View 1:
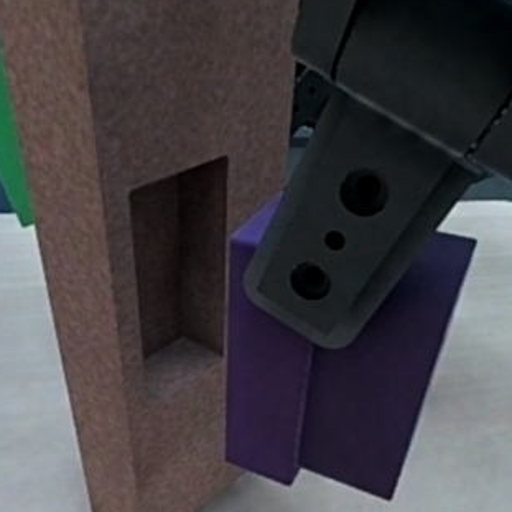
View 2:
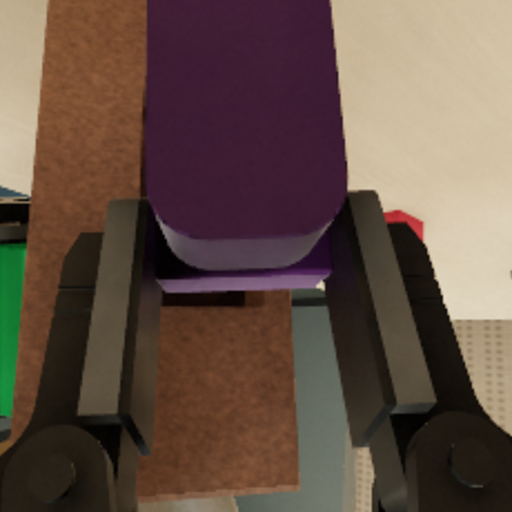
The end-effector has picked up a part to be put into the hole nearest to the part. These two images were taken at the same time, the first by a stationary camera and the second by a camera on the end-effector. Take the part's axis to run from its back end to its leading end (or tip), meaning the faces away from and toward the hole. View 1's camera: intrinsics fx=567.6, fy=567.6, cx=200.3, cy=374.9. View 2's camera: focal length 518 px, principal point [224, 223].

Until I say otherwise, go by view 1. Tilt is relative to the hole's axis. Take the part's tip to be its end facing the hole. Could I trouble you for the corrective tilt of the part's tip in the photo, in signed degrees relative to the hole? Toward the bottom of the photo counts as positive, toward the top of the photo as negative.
-9°

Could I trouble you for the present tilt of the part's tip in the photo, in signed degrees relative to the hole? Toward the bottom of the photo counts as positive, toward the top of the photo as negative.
+9°

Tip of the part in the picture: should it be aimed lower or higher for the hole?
higher

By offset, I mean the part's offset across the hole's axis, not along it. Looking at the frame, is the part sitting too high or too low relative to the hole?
Too low

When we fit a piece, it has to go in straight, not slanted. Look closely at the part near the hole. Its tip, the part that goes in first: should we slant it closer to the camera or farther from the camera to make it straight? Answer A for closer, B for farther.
B

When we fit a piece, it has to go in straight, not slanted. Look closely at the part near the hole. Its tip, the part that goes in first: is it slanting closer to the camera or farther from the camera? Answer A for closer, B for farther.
A

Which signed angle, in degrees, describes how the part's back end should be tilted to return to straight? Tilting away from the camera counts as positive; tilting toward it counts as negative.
-11°

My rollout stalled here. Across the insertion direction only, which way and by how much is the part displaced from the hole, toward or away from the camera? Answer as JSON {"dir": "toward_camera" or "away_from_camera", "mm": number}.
{"dir": "toward_camera", "mm": 2}

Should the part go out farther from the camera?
Yes

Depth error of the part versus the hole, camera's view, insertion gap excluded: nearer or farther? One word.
nearer
